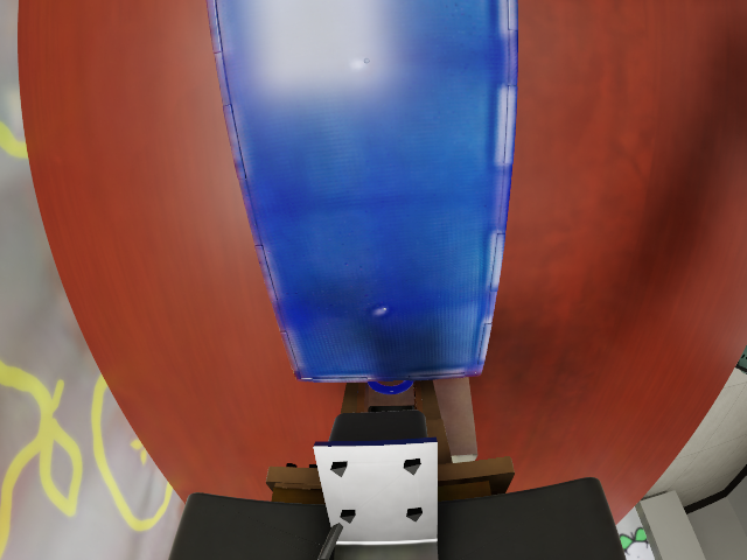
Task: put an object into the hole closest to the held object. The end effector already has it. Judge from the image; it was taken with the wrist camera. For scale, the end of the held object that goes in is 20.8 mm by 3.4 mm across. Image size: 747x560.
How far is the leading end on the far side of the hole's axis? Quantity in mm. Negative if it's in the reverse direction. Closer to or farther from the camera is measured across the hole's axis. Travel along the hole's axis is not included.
2

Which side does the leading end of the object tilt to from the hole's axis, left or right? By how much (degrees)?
Left, 0.7°

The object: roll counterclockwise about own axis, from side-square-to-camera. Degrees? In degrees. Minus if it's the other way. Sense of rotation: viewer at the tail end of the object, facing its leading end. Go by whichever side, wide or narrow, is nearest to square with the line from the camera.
-2.3

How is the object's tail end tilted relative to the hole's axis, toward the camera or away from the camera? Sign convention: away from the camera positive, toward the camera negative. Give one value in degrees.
10.0

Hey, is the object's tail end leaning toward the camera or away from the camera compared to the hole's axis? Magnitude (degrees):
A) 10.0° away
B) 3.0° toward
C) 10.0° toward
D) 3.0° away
A

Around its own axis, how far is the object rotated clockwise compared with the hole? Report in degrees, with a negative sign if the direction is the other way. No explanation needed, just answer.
-0.6
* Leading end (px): (391, 392)
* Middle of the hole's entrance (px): (392, 410)
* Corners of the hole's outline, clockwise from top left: (371, 406), (414, 405), (414, 413), (371, 414)
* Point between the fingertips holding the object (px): (389, 372)
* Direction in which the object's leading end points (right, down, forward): [0.07, 0.81, 0.58]
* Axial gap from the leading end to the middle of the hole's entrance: 16 mm
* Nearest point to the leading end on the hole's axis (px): (391, 396)
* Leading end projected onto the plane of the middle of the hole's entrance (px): (392, 406)
